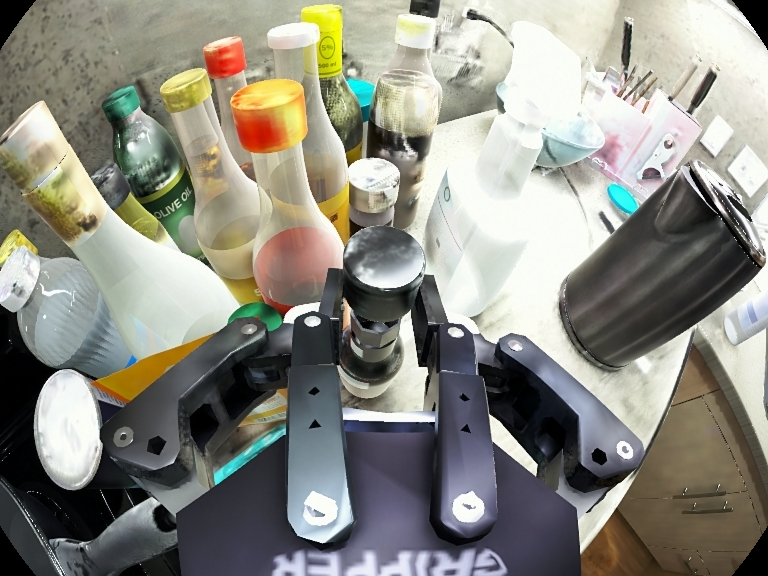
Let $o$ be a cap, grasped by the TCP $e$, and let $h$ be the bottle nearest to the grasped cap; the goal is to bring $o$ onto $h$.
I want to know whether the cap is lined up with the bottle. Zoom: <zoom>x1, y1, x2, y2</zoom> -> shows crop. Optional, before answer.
<zoom>310, 230, 470, 390</zoom>
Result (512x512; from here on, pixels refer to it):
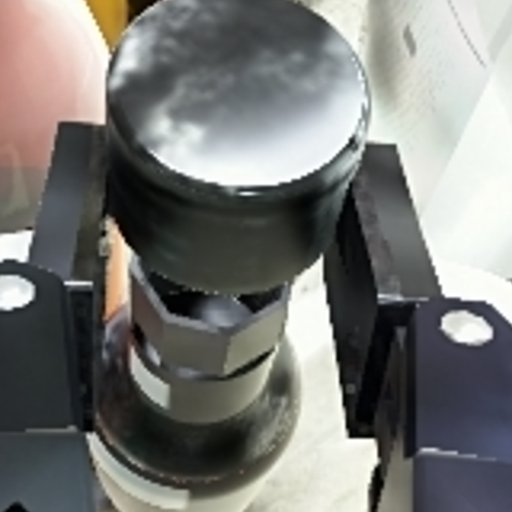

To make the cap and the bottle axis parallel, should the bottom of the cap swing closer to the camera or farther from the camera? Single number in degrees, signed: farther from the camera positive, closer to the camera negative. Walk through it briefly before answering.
Bottom at [224, 188]
20 mm back along its center line: [236, 103]
If it were straight, that would be at [235, 110]
The difference has a component of 7.5 px farther from the camera
At about 6.7 px/mm, that's 7.5 / 6.7 = 1.1 mm
Its rear end leans asin(1.1 / 20) = 3° that way, so its bottom points closer to the camera
So: 3

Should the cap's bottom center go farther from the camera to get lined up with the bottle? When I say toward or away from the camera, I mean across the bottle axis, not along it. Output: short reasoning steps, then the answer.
Bottom at [224, 188], bottle at [216, 255]
Gap along the axis ≈ 24.4 mm
Pushed straight on, it lands at [215, 260]
Its miss has a component of 5.6 px closer to the camera
Scale that way ≈ 5.56 px/mm
Offset = 5.6 / 5.56 = 1.0 mm
So: yes

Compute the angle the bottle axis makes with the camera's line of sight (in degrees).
25°

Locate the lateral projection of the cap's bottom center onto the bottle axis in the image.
[226, 182]
